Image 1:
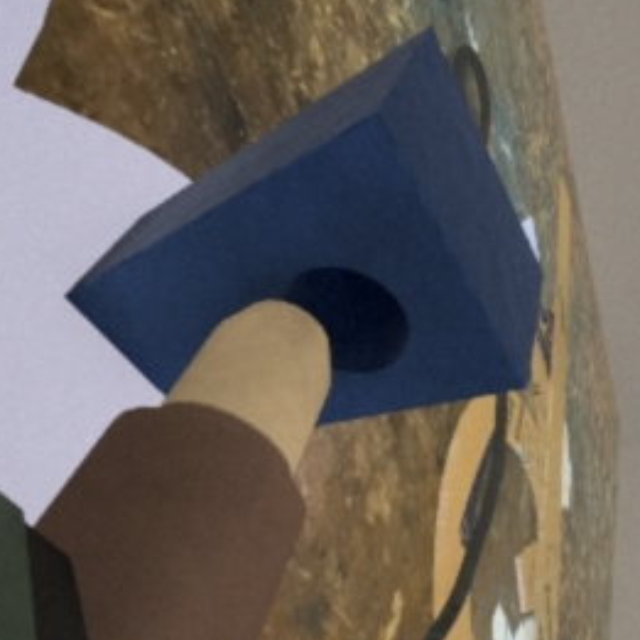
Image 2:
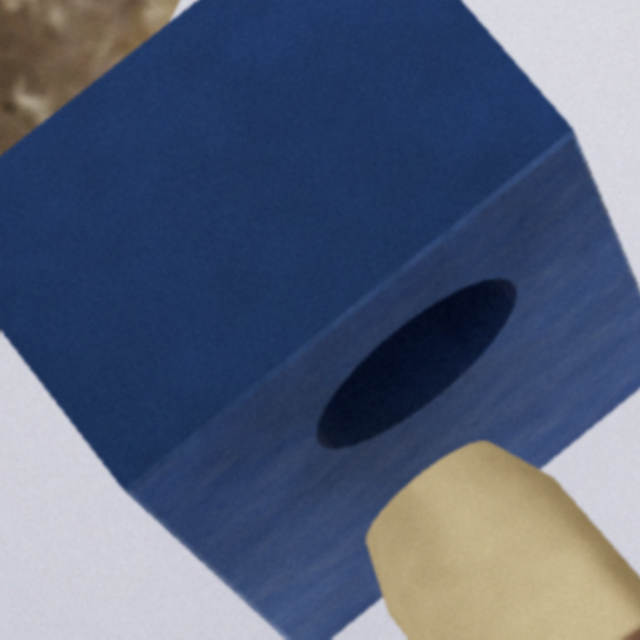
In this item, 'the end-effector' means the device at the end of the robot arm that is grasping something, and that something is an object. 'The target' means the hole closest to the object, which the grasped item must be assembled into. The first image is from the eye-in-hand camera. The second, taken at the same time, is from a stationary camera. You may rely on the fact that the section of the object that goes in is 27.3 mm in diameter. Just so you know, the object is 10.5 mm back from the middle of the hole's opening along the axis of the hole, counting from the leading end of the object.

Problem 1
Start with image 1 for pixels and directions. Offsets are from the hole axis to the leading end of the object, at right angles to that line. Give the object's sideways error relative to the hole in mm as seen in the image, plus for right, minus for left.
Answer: -9 mm
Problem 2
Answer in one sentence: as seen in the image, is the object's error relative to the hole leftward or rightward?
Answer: Its error is leftward.
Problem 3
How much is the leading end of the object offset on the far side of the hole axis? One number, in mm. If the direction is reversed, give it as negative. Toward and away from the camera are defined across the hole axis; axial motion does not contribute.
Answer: -1
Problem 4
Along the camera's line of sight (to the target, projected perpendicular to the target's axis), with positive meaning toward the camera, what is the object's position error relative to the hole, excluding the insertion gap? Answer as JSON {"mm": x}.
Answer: {"mm": 1}
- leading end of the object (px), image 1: [287, 333]
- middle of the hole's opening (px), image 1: [342, 324]
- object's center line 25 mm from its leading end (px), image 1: [233, 431]
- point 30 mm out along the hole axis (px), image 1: [291, 433]
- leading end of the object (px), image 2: [424, 487]
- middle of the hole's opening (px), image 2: [417, 364]
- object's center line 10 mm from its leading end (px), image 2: [478, 554]
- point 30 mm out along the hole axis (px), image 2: [582, 565]
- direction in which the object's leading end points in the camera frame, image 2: [-0.61, -0.71, 0.35]
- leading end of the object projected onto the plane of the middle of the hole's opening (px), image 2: [368, 418]
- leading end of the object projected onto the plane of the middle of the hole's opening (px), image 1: [305, 300]
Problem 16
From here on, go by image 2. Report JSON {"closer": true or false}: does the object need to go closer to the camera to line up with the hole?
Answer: {"closer": true}
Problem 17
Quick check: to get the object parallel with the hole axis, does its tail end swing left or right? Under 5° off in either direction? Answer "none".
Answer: none
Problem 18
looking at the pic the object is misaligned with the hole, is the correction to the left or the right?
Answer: to the right
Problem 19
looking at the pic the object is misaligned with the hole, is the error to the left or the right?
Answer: to the left
